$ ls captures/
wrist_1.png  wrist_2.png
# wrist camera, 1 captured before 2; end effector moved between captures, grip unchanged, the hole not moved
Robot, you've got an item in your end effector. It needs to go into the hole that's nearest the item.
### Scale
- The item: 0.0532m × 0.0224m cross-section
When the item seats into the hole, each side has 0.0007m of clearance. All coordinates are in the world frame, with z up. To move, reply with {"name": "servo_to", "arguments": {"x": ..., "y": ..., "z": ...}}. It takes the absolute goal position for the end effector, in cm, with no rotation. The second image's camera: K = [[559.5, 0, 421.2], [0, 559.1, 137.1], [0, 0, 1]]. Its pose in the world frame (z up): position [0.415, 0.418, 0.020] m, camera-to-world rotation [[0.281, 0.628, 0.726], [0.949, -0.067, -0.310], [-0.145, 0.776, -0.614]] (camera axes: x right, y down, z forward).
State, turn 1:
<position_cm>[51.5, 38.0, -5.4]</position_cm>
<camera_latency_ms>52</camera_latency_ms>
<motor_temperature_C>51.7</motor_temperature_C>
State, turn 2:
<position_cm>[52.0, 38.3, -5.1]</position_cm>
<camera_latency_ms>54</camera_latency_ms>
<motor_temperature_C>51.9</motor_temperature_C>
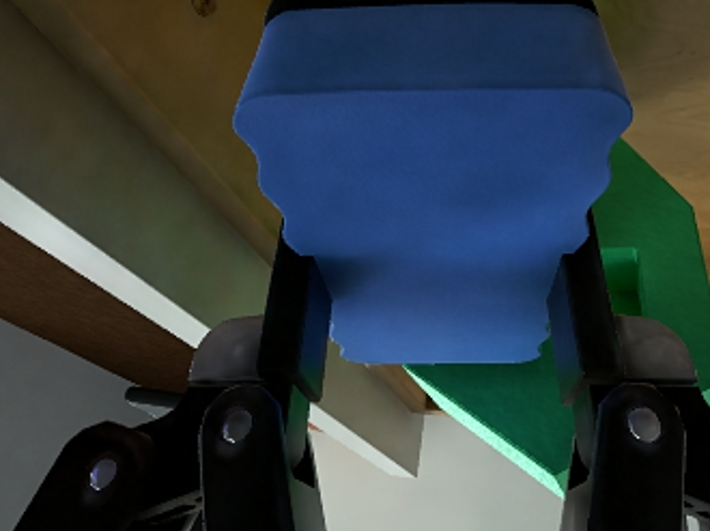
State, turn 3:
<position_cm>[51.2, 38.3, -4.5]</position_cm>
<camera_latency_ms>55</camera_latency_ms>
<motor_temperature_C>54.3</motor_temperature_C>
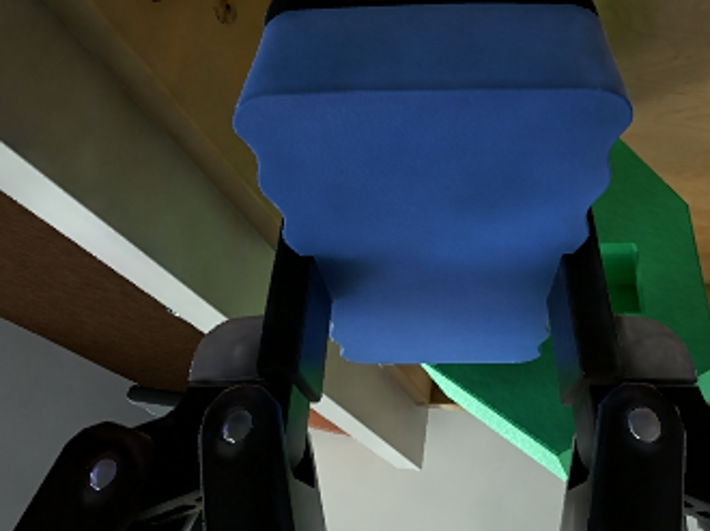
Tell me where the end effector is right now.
[51.2, 38.3, -4.5]
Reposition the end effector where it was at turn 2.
{"name": "servo_to", "arguments": {"x": 52.0, "y": 38.3, "z": -5.1}}
